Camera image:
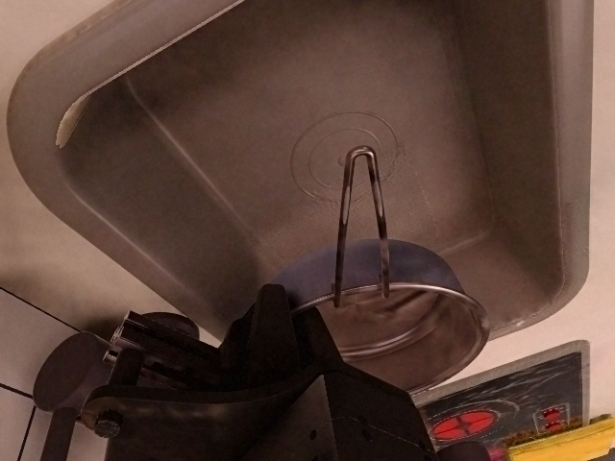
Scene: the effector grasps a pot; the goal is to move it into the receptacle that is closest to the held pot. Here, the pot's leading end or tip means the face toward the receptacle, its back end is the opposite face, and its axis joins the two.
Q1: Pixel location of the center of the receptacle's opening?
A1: (373, 250)
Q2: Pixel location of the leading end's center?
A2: (355, 301)
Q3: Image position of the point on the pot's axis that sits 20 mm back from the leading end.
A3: (364, 340)
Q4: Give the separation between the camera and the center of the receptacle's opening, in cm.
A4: 18.6 cm
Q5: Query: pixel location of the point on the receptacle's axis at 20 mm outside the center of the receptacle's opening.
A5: (386, 287)
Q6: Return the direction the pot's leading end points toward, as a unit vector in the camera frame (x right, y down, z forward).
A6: [-0.11, -0.71, 0.70]
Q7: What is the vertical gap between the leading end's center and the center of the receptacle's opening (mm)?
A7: 7.3
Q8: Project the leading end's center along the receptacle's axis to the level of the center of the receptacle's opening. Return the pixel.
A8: (351, 288)
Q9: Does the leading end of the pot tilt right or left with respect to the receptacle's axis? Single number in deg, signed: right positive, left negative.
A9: +2
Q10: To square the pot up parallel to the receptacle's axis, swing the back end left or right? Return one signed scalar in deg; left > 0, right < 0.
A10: -2
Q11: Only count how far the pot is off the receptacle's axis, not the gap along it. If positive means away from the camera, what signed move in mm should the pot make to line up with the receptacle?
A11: -21.8 mm
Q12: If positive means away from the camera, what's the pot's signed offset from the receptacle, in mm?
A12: +21.8 mm
